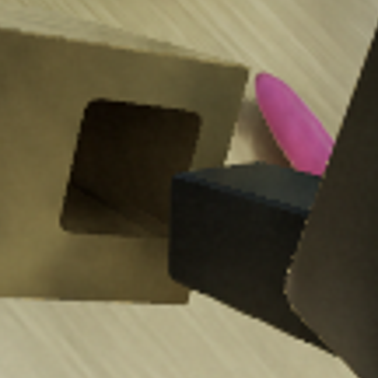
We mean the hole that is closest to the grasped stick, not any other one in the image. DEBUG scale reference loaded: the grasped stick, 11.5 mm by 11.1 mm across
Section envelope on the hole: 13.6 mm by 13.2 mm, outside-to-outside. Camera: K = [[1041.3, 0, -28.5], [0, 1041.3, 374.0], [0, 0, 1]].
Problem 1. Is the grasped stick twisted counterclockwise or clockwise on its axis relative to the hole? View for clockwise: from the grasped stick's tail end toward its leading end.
counterclockwise
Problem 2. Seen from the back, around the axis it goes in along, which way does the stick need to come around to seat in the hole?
Clockwise
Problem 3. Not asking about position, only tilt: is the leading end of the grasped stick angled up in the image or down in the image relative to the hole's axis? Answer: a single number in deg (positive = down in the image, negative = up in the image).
5
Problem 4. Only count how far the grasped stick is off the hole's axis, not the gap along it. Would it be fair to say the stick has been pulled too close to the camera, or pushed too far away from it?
pushed
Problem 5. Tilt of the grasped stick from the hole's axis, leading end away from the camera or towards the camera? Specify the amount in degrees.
2° away
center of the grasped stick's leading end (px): (212, 219)
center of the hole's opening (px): (131, 171)
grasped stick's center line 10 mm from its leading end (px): (274, 240)
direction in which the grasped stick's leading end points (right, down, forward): [-0.37, -0.33, 0.87]
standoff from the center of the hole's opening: 2.5 mm
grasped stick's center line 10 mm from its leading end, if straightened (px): (273, 250)
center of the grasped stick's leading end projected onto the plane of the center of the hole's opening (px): (198, 212)
